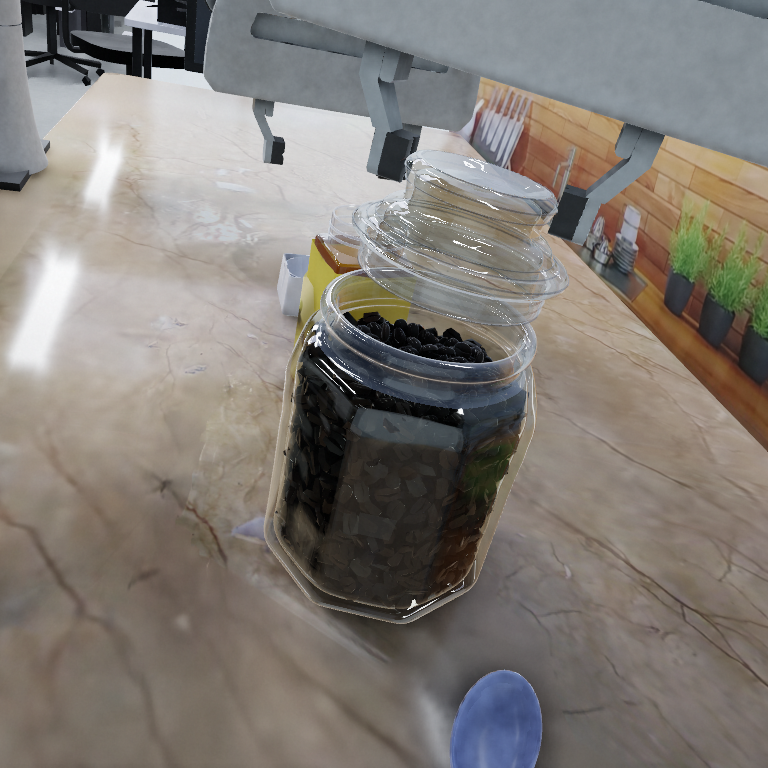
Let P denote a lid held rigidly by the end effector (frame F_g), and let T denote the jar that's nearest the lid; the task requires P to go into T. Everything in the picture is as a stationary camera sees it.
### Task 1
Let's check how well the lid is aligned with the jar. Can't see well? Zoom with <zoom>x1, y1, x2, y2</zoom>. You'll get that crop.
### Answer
<zoom>230, 100, 650, 520</zoom>
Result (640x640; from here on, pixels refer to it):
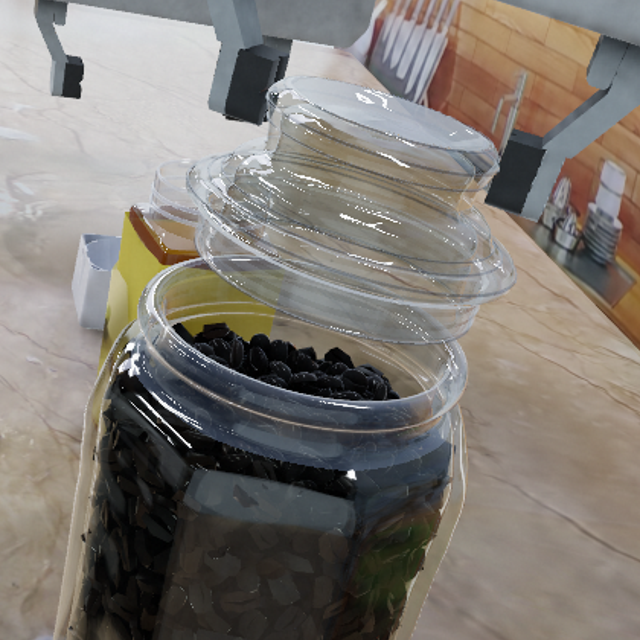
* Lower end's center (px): [332, 278]
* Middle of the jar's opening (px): [307, 322]
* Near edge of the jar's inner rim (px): [288, 389]
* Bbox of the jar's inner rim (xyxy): [161, 259, 451, 399]
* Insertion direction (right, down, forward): [-0.20, 0.84, 0.51]
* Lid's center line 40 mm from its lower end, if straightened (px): [370, 138]
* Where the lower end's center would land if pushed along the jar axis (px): [320, 322]
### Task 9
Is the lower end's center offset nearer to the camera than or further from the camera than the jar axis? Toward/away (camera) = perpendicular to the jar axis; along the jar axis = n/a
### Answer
Further
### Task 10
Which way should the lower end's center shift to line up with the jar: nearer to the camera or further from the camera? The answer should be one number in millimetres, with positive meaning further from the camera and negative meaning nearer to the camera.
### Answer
-2.1
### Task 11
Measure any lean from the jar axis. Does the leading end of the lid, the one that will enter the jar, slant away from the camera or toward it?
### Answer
toward
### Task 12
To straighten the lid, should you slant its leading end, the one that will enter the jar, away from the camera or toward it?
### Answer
away
